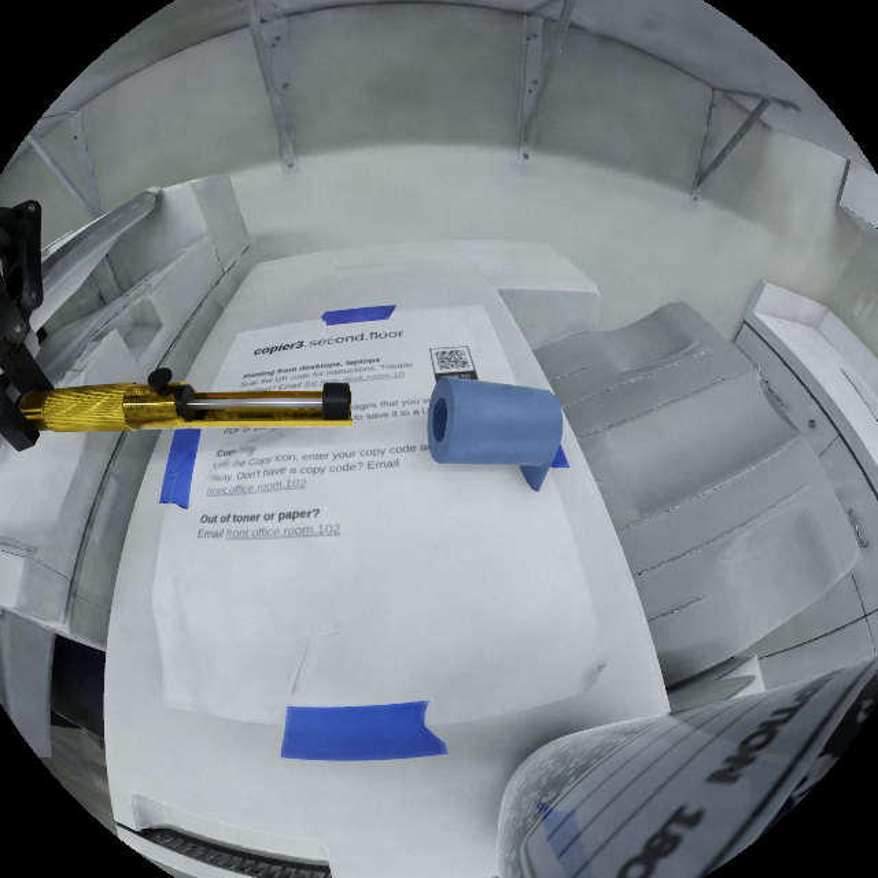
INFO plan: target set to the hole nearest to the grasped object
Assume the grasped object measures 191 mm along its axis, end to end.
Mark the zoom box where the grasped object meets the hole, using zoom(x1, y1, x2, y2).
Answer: zoom(160, 260, 500, 600)
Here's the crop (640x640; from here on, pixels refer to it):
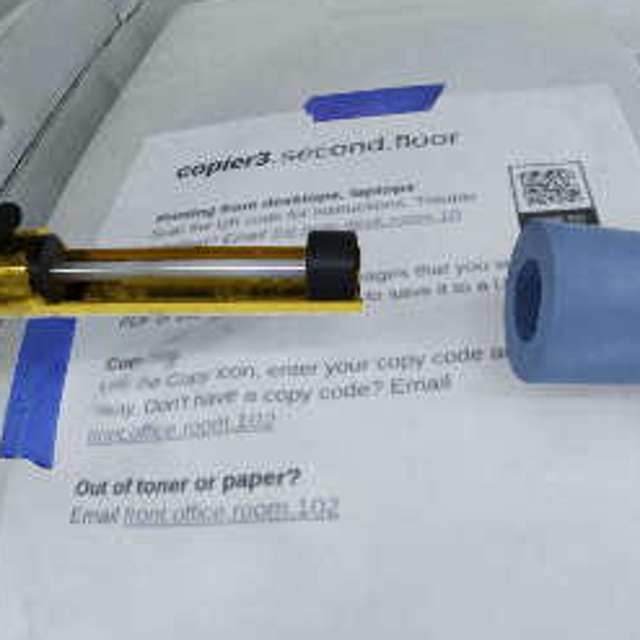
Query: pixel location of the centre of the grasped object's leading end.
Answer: (362, 272)
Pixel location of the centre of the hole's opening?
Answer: (526, 300)
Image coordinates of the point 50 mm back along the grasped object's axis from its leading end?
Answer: (128, 273)
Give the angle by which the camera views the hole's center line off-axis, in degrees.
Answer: 72°
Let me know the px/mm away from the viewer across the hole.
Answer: 1.4
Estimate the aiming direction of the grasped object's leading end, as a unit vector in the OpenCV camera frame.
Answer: [0.96, 0.00, 0.29]
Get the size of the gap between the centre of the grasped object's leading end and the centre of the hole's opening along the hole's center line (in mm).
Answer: 36 mm
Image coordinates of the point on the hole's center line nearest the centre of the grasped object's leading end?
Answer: (361, 290)
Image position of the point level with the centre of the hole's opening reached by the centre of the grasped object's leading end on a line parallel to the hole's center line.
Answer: (526, 284)
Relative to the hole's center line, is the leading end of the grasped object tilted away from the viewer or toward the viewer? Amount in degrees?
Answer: toward, 1°
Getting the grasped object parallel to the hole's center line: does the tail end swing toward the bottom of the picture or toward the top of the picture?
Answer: up
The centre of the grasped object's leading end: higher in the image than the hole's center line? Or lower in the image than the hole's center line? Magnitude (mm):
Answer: higher, 4 mm
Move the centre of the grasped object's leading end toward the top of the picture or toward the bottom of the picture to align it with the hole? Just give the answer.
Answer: down
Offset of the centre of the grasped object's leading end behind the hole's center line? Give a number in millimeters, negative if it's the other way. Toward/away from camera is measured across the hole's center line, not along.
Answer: 1
